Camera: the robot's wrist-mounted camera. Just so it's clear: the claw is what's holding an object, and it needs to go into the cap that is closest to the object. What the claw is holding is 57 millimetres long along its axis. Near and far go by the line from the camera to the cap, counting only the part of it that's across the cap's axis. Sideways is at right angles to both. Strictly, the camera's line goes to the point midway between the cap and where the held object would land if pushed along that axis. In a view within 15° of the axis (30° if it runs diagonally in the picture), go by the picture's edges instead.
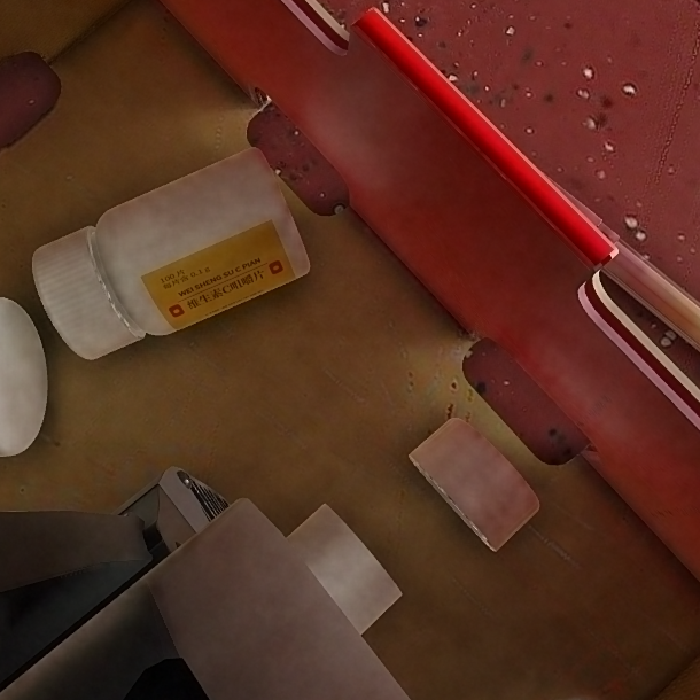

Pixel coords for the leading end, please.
(362, 548)

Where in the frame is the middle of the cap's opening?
(450, 502)

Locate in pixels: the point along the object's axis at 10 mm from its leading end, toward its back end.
(329, 578)

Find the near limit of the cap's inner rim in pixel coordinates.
(452, 502)

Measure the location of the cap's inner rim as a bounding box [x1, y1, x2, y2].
[413, 461, 488, 545]

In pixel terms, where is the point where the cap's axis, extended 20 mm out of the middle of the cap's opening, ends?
(390, 557)

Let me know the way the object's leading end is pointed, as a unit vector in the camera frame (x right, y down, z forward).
[0.76, -0.62, 0.20]

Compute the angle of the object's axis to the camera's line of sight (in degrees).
87 degrees

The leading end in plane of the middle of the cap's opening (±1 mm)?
No

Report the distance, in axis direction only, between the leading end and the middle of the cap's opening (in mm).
22.4 mm

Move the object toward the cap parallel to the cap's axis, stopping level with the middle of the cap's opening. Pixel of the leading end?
(434, 482)

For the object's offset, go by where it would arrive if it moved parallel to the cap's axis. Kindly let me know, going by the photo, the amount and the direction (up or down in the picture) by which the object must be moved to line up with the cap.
Down, 5.8 mm

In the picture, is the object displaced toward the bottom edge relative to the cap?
No

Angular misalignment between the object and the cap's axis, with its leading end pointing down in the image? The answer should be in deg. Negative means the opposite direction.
-1

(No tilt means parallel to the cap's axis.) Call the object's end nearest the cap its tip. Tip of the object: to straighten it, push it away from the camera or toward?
Toward

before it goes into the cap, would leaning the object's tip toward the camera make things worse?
no

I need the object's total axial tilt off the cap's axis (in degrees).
9 degrees
